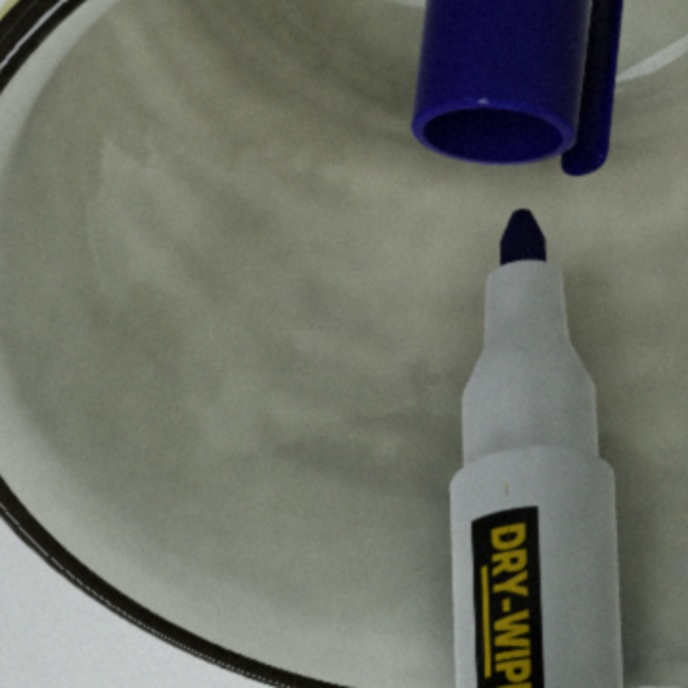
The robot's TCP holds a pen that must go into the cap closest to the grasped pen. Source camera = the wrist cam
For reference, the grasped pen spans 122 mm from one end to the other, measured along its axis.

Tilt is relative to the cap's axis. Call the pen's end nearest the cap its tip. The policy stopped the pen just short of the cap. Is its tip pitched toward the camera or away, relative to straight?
Its tip is pitched away from the camera.

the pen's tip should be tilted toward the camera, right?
yes

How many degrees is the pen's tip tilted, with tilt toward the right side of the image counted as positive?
-7.8°

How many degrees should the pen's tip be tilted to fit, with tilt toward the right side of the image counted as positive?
7.8°

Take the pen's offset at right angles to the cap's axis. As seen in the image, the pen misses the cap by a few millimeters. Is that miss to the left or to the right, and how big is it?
To the right, 3.6 mm

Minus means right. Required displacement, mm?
3.6 mm

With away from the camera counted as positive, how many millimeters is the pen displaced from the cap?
4.5 mm

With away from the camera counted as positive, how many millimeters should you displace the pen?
-4.5 mm

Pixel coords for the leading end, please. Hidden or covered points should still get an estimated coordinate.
[521, 210]

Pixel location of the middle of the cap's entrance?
[492, 135]

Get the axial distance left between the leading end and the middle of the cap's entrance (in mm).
5.3

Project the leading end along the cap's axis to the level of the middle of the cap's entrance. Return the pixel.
[527, 155]

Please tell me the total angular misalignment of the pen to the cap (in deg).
15.5
